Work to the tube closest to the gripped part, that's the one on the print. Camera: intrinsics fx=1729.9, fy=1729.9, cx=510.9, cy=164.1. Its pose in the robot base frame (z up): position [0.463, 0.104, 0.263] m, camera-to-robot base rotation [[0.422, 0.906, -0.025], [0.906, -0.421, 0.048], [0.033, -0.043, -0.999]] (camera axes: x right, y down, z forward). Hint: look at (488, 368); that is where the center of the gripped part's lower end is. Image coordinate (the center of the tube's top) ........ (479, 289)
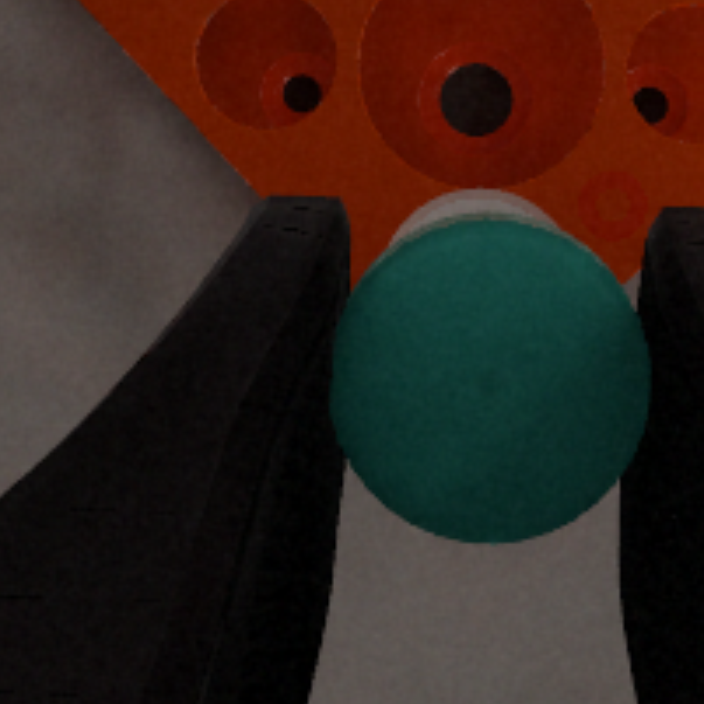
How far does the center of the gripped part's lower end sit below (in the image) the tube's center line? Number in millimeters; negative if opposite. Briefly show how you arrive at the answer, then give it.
Leading end at (488, 368), tube at (479, 289)
Gap along the axis ≈ 26.8 mm
Pushed straight on, it lands at (482, 344)
Its miss has a component of 55.1 px down in the image
Scale that way ≈ 12.03 px/mm
Offset = 55.1 / 12.03 = 4.6 mm
Answer: 4.6

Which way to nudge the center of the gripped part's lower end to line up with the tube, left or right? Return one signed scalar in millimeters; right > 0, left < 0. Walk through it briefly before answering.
Leading end at (488, 368), tube at (479, 289)
Gap along the axis ≈ 26.8 mm
Pushed straight on, it lands at (482, 344)
Its miss has a component of 2.7 px right
Scale that way ≈ 12.0 px/mm
Offset = 2.7 / 12.0 = 0.2 mm
Answer: -0.2

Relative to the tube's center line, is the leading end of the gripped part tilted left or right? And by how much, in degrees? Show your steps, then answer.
Leading end at (488, 368)
10 mm back along its center line: (489, 382)
If it were straight, that would be at (491, 380)
The difference has a component of 1.6 px left
At about 16.11 px/mm, that's 1.6 / 16.11 = 0.1 mm
Its rear end leans asin(0.1 / 10) = 1° that way, so its leading end points right
Answer: 1° right

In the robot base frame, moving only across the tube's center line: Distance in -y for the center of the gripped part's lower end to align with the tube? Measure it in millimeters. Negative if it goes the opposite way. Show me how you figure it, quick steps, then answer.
Move right ≈ -0.2 mm, along [0.42, 0.91, 0.00]
Move down in the image ≈ -4.6 mm, along [0.91, -0.42, 0.00]
y: -0.2 × 0.91 + -4.6 × -0.42 = 1.7 mm
Answer: -1.7

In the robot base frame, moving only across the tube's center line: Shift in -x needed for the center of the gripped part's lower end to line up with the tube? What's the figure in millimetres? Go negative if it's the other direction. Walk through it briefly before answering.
Move right ≈ -0.2 mm, along [0.42, 0.91, 0.00]
Move down in the image ≈ -4.6 mm, along [0.91, -0.42, 0.00]
x: -0.2 × 0.42 + -4.6 × 0.91 = -4.3 mm
Answer: 4.3

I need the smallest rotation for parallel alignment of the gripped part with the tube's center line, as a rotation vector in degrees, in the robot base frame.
[-1, 0, 0]

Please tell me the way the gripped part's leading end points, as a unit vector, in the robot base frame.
[-0.01, 0.01, -1.00]

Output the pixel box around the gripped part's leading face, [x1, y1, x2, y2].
[332, 212, 643, 524]

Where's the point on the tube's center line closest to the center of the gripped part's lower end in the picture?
(485, 300)
